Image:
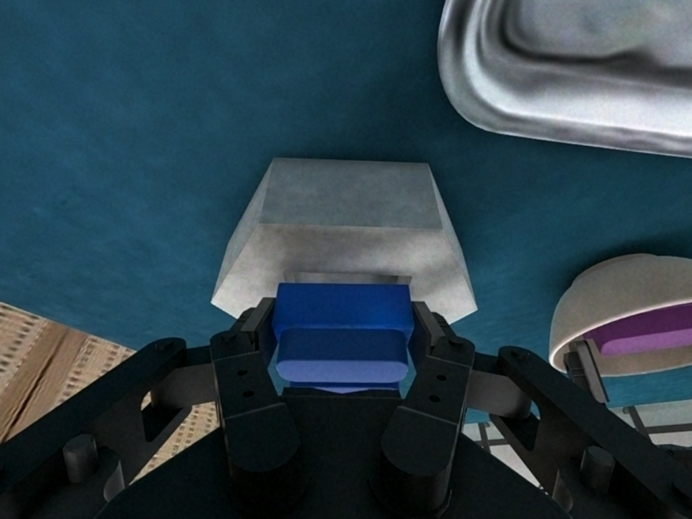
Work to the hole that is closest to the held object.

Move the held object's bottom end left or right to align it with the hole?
right

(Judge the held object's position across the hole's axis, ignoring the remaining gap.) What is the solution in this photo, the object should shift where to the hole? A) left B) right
B

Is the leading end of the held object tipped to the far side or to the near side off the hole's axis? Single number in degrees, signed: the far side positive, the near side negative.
1

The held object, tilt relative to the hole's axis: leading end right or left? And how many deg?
0°

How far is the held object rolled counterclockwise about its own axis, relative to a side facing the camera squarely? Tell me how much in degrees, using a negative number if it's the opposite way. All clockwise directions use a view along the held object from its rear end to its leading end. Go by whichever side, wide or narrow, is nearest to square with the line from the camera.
1

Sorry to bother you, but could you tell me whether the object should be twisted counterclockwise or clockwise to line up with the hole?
Clockwise

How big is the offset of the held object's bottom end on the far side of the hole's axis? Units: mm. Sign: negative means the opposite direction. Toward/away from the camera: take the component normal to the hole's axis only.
-6.3
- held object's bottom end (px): (343, 315)
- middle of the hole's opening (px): (345, 307)
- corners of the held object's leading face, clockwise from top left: (278, 281), (409, 282), (393, 341), (294, 339)
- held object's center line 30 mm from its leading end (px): (342, 371)
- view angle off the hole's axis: 60°
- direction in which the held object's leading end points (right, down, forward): [0.01, -0.78, 0.63]
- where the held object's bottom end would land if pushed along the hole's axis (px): (344, 301)
